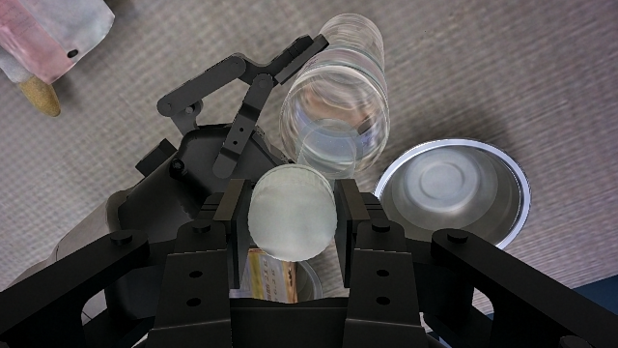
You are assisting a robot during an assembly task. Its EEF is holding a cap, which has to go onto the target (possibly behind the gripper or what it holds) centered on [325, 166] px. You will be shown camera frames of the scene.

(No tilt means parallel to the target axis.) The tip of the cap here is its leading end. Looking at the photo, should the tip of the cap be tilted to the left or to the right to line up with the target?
To the right.
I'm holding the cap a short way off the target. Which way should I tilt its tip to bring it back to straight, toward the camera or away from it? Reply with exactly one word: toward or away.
toward
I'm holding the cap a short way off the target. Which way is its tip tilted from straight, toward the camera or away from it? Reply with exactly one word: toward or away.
away
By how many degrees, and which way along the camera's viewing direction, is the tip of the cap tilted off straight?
12° away from the camera
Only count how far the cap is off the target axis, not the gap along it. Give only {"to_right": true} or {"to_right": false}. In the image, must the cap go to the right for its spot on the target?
{"to_right": true}
